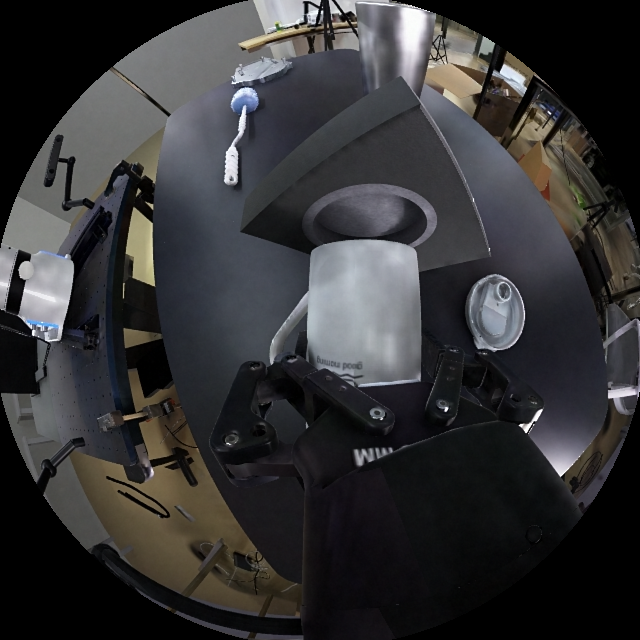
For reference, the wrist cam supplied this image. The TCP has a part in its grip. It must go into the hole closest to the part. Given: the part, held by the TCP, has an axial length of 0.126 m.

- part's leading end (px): [364, 251]
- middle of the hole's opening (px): [371, 229]
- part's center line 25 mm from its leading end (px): [365, 288]
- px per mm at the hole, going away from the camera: 0.8
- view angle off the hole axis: 59°
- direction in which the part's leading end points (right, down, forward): [-0.02, -0.99, -0.12]
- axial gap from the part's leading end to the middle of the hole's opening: 9.9 mm
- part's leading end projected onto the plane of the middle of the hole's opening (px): [363, 238]
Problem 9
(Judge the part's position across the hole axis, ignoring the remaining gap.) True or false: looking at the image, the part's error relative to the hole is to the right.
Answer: False
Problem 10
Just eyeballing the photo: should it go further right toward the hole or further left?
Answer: It should go further right.
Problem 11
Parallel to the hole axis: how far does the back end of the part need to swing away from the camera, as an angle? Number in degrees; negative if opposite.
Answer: -15
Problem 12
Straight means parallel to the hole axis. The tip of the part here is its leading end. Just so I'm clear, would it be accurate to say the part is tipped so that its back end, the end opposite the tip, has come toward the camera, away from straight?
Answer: No
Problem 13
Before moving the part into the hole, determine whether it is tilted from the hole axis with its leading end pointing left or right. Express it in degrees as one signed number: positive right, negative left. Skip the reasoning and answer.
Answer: 2
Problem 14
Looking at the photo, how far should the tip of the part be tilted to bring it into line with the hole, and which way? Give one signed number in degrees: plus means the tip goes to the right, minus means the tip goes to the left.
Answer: -2°
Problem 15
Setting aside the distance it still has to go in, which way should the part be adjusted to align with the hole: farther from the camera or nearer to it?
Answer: Nearer
